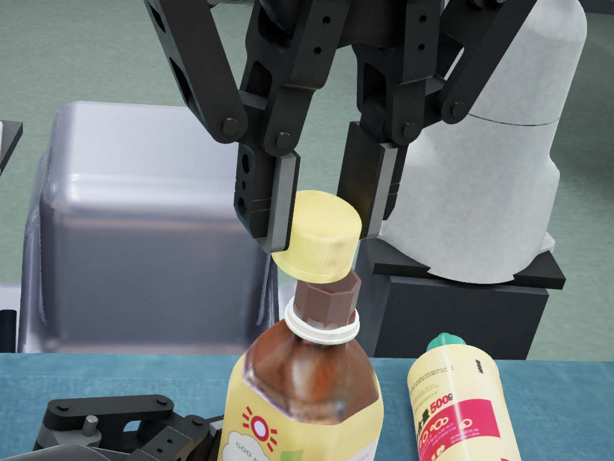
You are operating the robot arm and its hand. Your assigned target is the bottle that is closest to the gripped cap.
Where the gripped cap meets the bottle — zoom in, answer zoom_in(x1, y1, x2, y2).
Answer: zoom_in(180, 150, 430, 400)
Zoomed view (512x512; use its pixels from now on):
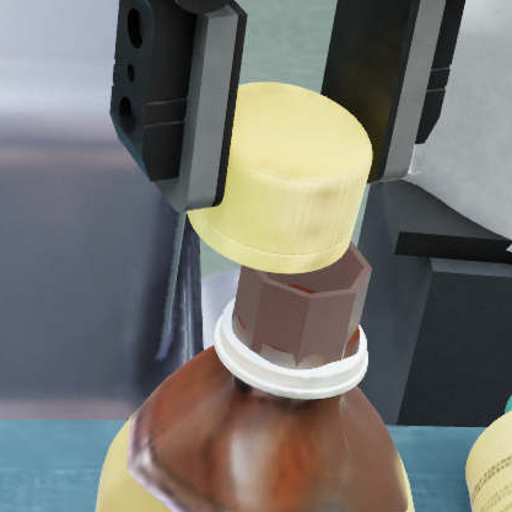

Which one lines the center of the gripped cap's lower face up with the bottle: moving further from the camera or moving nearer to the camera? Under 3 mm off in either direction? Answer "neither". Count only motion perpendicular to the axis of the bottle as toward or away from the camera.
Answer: further

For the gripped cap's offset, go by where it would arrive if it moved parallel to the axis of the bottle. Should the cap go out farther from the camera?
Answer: Yes

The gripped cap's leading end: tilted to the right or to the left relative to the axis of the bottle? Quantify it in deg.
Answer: 3° left

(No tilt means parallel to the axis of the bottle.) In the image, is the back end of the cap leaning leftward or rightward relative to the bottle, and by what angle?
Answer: Rightward, 3°

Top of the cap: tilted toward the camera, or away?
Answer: Toward

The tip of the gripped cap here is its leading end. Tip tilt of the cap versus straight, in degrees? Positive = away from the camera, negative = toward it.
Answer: +6°
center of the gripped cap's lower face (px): [270, 217]
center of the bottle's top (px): [308, 260]
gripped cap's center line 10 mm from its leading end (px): [281, 172]
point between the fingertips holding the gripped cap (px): [275, 137]
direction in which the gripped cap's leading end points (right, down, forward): [-0.19, 0.78, 0.59]
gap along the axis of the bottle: 18.5 mm
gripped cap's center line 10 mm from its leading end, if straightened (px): [278, 168]
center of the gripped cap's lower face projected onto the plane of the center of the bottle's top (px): [254, 302]
